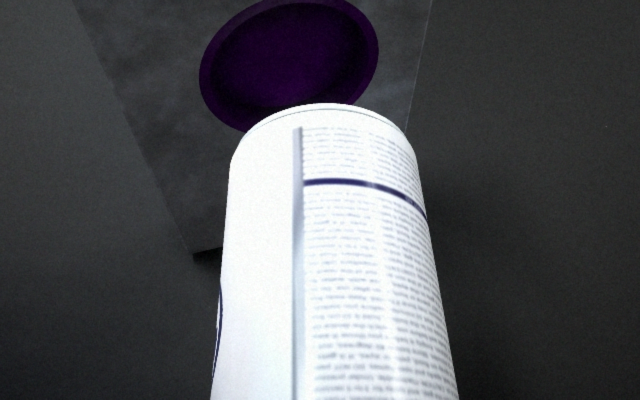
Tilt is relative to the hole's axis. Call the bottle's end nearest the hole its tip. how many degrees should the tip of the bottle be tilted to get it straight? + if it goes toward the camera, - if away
+4°
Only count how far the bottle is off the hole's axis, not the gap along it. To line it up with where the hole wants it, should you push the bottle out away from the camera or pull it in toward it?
Push out
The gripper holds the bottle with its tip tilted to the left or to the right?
The tip is tilted to the right.
